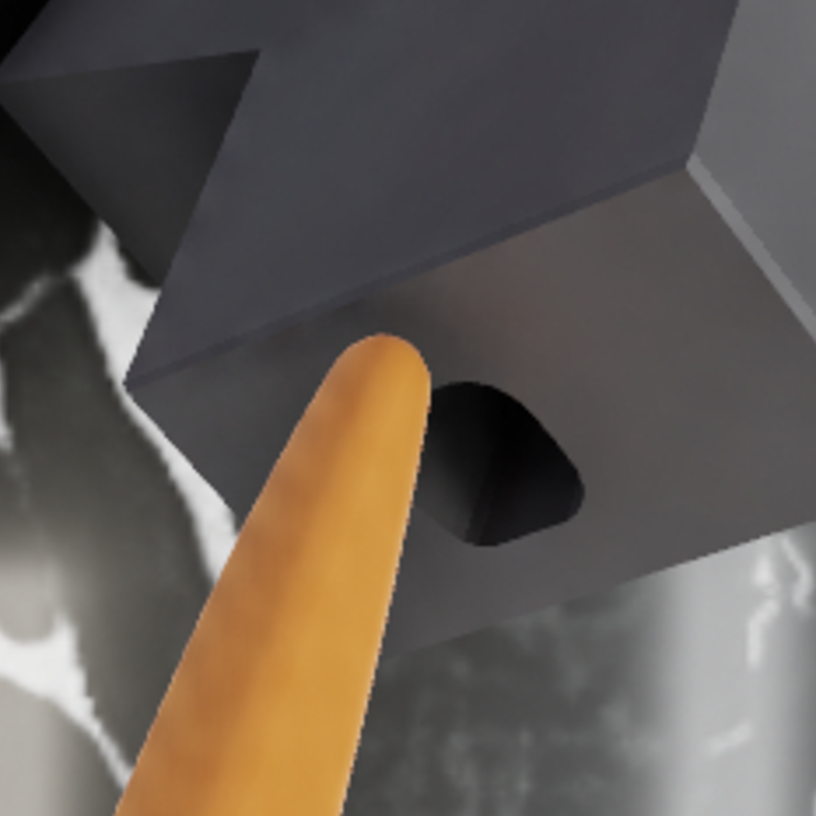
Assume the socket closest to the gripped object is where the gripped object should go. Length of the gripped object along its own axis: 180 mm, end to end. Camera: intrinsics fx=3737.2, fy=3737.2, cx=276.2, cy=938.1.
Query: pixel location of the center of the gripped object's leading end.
[392, 353]
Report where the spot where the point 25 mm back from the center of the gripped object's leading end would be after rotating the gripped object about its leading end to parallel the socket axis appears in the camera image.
[238, 782]
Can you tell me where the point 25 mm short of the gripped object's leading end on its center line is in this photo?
[265, 728]
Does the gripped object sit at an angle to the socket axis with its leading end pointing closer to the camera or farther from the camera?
Farther
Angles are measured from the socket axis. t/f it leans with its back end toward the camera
true
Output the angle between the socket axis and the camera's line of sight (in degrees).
47 degrees
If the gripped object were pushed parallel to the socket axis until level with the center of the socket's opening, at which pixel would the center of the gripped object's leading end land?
[404, 321]
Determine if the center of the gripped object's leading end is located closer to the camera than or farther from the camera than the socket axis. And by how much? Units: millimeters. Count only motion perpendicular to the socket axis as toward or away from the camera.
Closer, 7.2 mm
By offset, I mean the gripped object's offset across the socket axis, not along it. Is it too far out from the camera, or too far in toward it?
Too far in toward the camera, 7.2 mm.
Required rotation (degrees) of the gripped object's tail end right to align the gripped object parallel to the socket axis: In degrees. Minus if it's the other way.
-1
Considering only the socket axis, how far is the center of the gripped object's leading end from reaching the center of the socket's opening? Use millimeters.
2.1 mm
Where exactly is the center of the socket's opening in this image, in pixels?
[474, 466]
